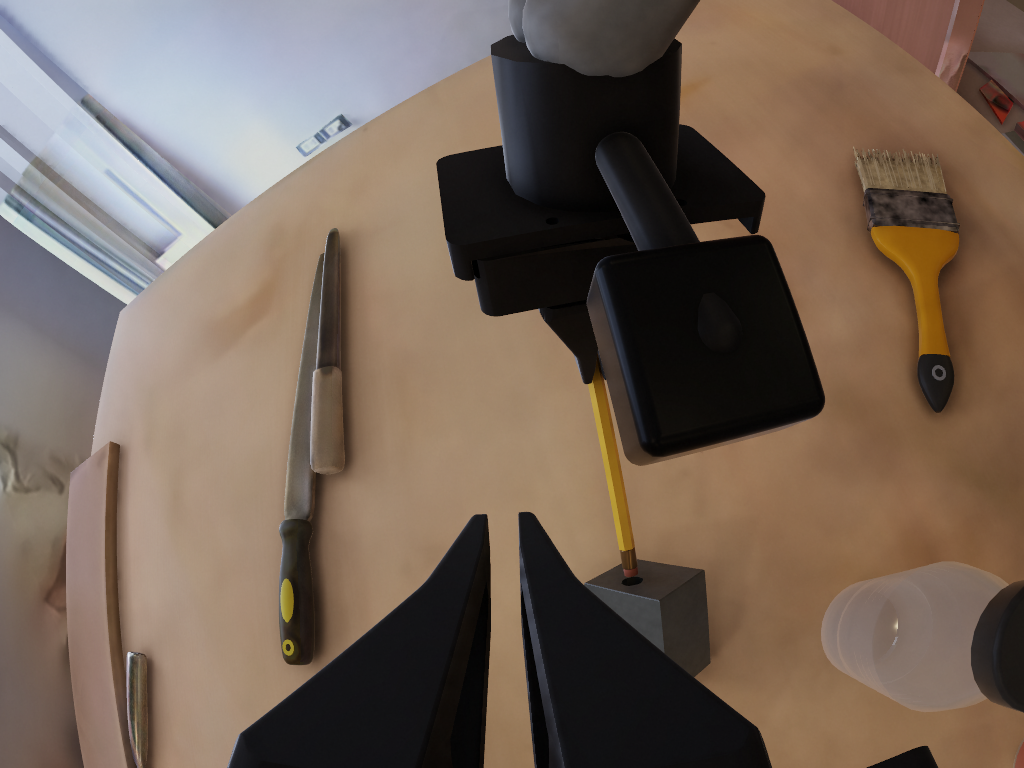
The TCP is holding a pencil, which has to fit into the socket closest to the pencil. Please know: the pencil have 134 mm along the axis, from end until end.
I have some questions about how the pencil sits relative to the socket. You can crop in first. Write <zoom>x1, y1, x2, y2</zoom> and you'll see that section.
<zoom>570, 520, 670, 620</zoom>
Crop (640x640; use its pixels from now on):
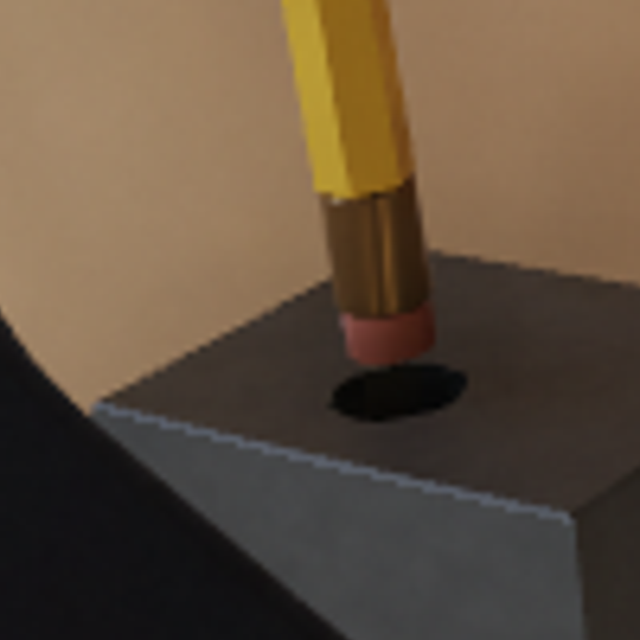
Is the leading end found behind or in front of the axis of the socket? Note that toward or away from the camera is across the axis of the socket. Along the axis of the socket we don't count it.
behind
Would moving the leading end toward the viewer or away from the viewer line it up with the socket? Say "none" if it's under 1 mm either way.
toward
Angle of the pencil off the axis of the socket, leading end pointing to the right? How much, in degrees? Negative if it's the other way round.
2
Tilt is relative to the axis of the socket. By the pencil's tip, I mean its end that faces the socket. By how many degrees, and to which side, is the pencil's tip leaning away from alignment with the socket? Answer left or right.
2 degrees, right
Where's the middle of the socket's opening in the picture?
[398, 391]
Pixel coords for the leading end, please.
[394, 348]
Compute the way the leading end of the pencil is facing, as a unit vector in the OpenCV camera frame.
[0.20, 0.98, -0.01]
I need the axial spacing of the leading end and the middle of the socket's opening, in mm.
3 mm
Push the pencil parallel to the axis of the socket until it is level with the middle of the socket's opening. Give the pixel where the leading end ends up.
[398, 381]
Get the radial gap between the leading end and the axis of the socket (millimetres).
2 mm
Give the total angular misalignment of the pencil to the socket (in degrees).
2°
